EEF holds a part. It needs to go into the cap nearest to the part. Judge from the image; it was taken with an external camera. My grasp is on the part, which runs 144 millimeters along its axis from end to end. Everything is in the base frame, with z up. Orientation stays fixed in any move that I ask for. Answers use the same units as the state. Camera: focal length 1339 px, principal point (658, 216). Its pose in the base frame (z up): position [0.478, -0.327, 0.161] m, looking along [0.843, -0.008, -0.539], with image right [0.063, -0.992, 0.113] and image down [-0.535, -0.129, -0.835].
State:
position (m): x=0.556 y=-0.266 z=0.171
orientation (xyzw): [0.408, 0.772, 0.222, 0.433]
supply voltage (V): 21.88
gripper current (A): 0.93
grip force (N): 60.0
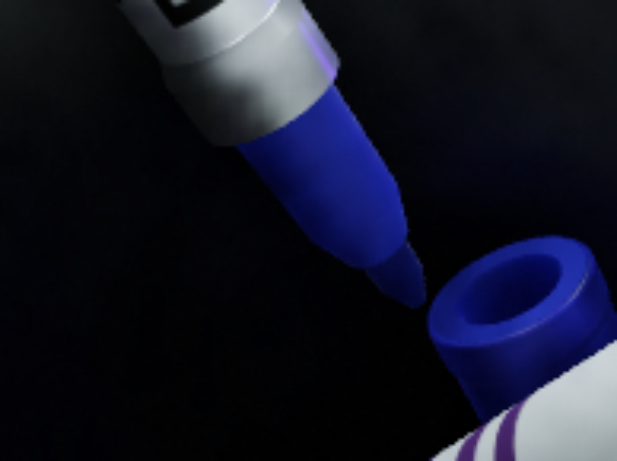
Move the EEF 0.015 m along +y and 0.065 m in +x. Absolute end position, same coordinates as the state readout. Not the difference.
x=0.621 y=-0.251 z=0.171
